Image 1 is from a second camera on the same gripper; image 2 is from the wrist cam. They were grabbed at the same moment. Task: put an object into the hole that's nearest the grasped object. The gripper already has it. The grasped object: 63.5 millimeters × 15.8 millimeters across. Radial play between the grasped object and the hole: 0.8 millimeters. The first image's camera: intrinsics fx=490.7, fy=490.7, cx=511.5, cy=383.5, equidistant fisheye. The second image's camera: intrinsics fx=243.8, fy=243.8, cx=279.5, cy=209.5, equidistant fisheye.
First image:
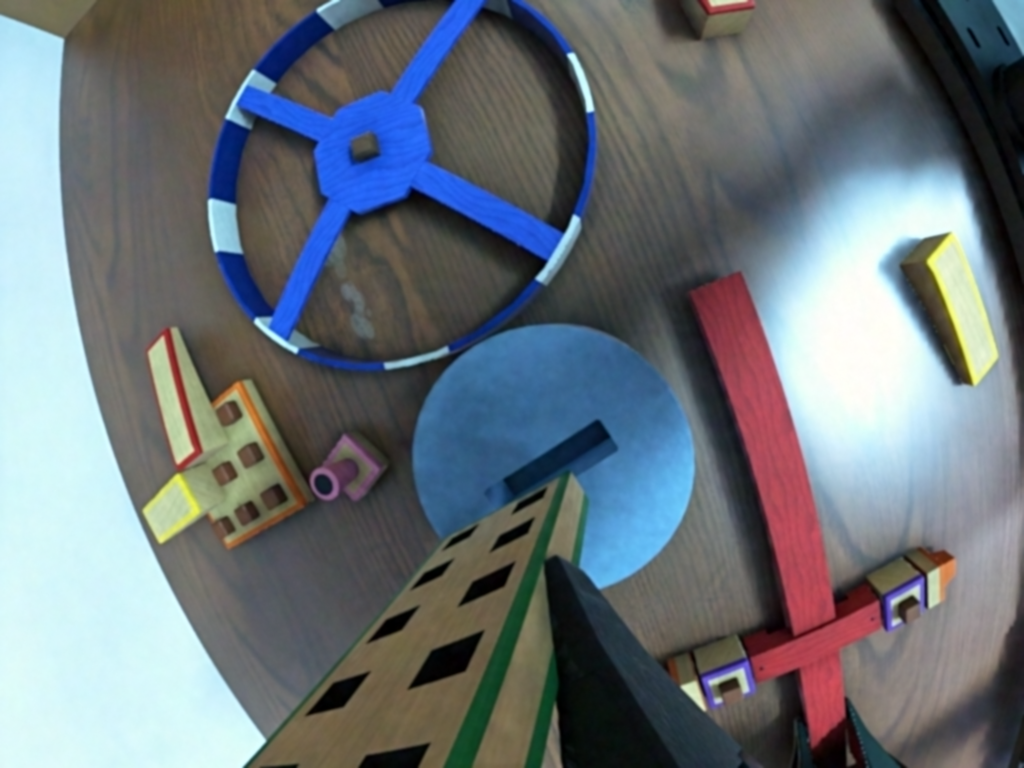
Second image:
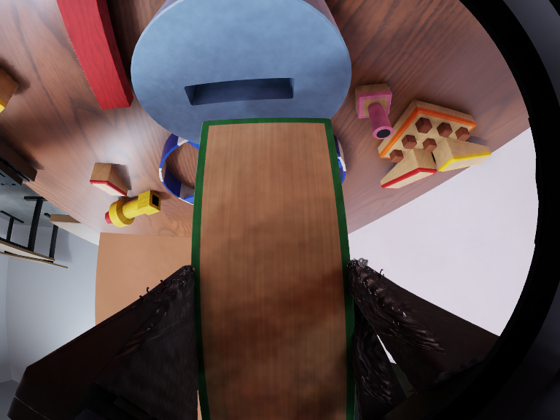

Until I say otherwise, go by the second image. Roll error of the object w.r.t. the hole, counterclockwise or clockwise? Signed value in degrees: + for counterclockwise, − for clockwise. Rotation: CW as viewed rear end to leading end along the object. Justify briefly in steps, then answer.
Across its leading end, its midline runs from [205, 129] to [327, 126]
Matched to the hole, that would run from [205, 130] to [328, 125]
So it's rolled about 2° clockwise
So: -2
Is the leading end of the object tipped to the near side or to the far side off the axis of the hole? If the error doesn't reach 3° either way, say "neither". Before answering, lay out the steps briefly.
Leading end at [266, 126]
50 mm back along its center line: [269, 221]
If it were straight, that would be at [268, 220]
The difference has a component of 1.4 px to the far side
At about 0.7 px/mm, that's 1.4 / 0.7 = 2.0 mm
Its rear end leans asin(2.0 / 50) = 2° that way, so its leading end points to the near side
So: neither
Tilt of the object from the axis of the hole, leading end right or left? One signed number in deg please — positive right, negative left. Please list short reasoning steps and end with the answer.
Leading end at [266, 126]
50 mm back along its center line: [269, 221]
If it were straight, that would be at [268, 220]
The difference has a component of 0.9 px right
At about 2.35 px/mm, that's 0.9 / 2.35 = 0.4 mm
Its rear end leans asin(0.4 / 50) = 0° that way
So: 0
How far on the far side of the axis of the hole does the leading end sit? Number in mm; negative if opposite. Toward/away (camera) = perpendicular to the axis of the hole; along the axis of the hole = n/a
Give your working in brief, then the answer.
The second image: leading end at [266, 126], hole at [239, 90]
The first image: leading end at [513, 521], hole at [549, 471]
Let g be the gap along the axis, d the offset away from the second image's camera, and s the offset to the right in the second image
s ≈ 15.7 mm
In the second image it looks 17.0 mm out along the axis: 0.68 g + 0.73 d - 0.06 s = 17.0
In the first image it looks 24.1 mm out along the axis: 0.32 g - 0.67 d + 0.67 s = 24.1
Solving: g = 31.8 mm, d = -5.1 mm
So: -5.1
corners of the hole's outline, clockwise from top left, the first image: [482, 491], [598, 417], [619, 449], [503, 520]
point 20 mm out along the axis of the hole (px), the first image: [544, 486]
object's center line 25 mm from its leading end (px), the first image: [500, 546]
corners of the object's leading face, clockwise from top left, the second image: [201, 119], [331, 117], [324, 134], [208, 137]
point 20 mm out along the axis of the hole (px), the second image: [237, 115]
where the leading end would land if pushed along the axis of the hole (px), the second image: [266, 85]
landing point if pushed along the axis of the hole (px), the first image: [524, 494]
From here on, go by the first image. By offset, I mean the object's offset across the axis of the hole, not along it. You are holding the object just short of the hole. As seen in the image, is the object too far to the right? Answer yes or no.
No
